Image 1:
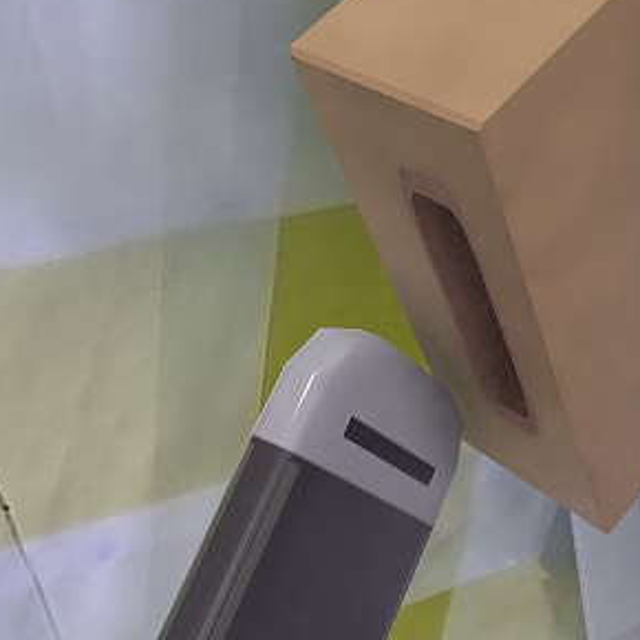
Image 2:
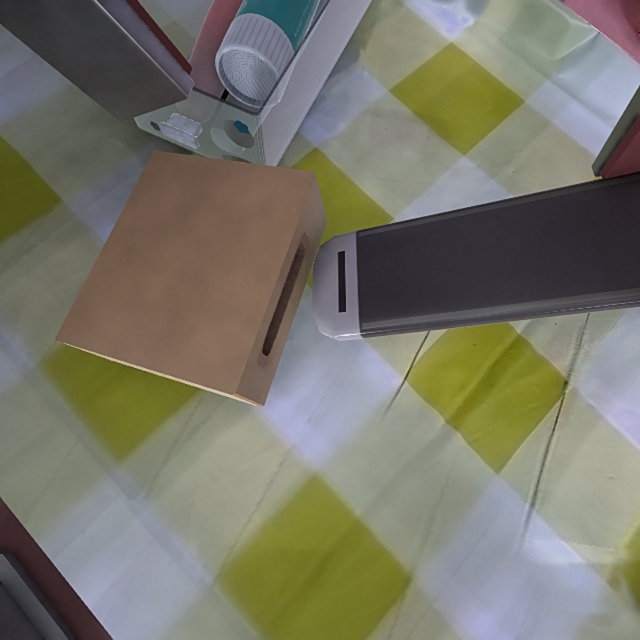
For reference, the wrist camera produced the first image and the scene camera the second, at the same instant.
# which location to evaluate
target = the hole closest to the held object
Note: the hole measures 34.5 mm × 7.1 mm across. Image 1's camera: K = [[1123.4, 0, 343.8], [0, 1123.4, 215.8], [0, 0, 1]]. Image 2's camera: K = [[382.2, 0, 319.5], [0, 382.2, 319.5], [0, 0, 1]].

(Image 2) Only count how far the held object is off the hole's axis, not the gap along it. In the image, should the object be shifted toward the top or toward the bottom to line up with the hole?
Toward the bottom
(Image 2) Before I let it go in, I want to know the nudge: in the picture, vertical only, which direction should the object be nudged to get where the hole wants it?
Down
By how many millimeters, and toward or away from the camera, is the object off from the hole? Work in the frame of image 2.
10 mm away from the camera.
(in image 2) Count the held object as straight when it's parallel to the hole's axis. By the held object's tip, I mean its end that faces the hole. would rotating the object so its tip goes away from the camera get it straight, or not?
no
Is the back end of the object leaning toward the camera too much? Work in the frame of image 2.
Yes
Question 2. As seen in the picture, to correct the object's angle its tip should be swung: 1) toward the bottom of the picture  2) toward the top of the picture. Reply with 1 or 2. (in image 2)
2
